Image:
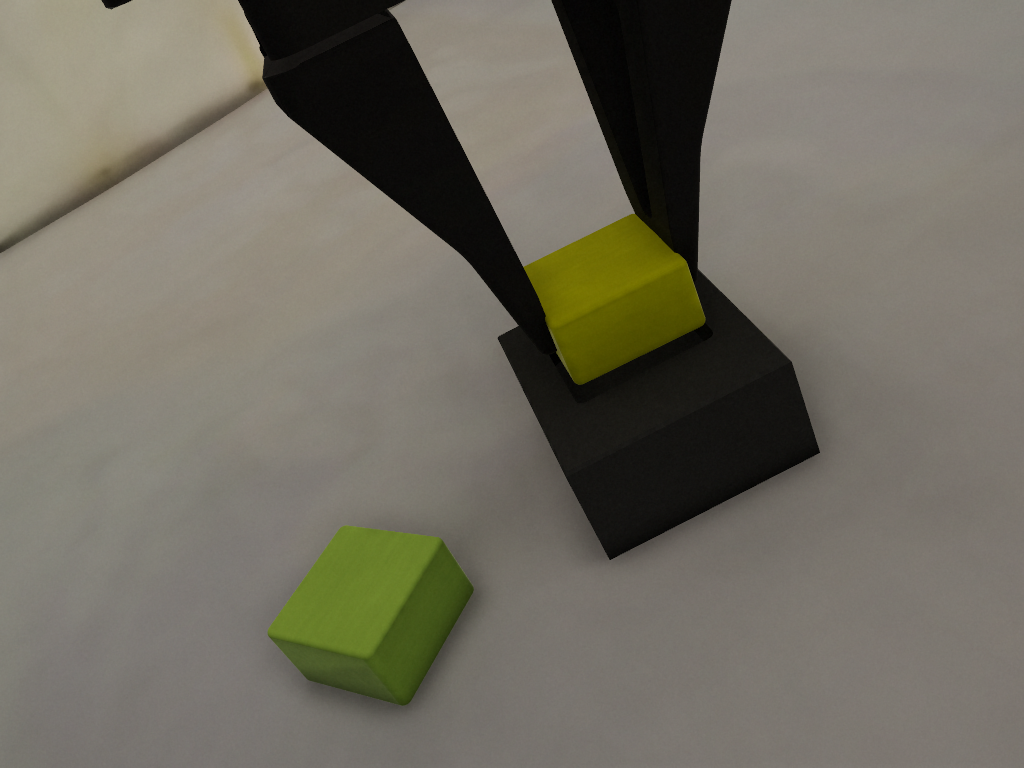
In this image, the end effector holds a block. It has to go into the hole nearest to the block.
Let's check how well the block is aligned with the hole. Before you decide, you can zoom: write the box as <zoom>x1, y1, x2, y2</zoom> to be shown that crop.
<zoom>410, 210, 770, 570</zoom>
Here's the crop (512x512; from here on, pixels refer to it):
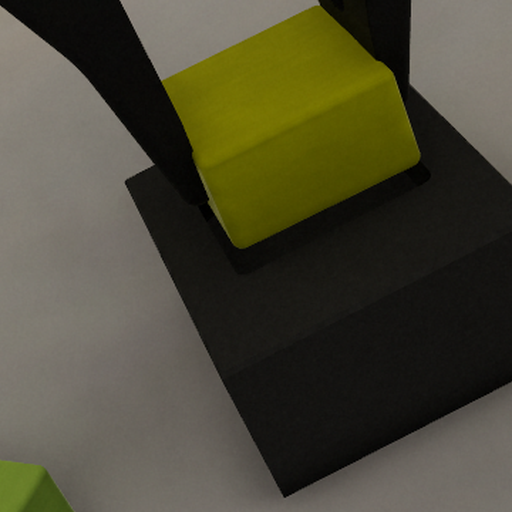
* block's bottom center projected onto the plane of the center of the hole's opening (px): [306, 184]
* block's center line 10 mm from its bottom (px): [275, 107]
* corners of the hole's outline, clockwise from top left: [181, 178], [354, 89], [435, 177], [239, 278]

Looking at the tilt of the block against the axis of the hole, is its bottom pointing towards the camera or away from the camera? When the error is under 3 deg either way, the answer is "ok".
ok
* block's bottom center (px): [298, 164]
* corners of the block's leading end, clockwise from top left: [184, 165], [350, 84], [426, 163], [238, 255]
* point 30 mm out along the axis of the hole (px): [226, 6]
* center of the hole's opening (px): [300, 178]

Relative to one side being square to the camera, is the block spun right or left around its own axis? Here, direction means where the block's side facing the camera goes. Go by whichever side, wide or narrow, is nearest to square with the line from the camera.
right

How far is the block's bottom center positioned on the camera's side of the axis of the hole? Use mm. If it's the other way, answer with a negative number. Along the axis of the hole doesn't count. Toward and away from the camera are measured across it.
+2.2

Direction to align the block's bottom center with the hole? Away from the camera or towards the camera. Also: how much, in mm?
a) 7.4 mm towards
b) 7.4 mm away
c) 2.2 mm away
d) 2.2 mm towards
c

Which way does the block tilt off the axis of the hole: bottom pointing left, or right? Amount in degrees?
left, 1 deg
